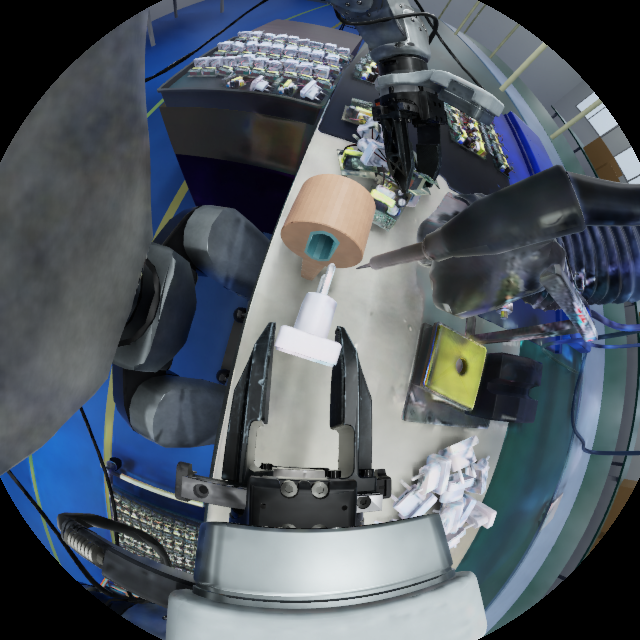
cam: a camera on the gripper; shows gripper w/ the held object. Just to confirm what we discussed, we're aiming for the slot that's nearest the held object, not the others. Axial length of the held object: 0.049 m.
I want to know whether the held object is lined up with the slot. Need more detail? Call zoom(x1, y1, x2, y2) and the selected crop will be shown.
zoom(220, 170, 470, 420)
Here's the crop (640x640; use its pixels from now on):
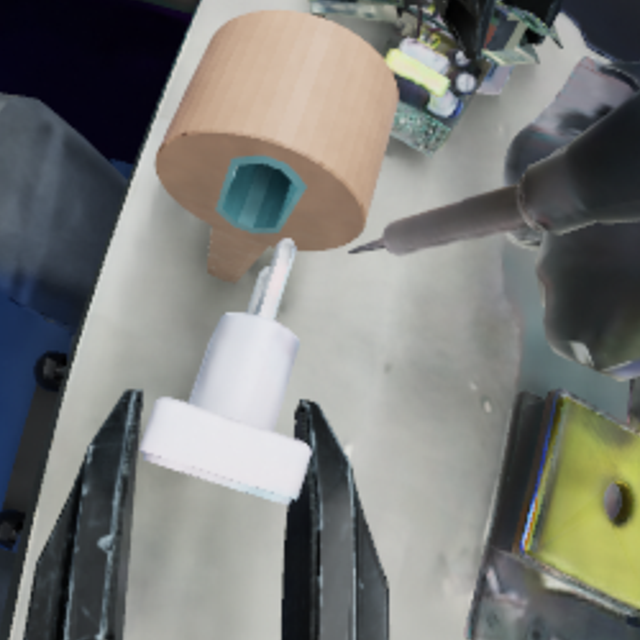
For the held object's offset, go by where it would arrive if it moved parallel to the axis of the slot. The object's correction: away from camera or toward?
Away from the camera.
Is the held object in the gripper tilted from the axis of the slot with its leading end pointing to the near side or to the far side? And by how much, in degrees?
Near side, 2°
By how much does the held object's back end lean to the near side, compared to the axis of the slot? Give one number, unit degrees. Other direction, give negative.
-2
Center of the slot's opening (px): [257, 198]
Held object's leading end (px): [278, 255]
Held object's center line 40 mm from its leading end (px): [219, 438]
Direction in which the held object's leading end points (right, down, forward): [0.30, -0.94, 0.17]
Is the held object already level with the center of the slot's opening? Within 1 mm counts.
No
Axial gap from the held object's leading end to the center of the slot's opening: 24 mm
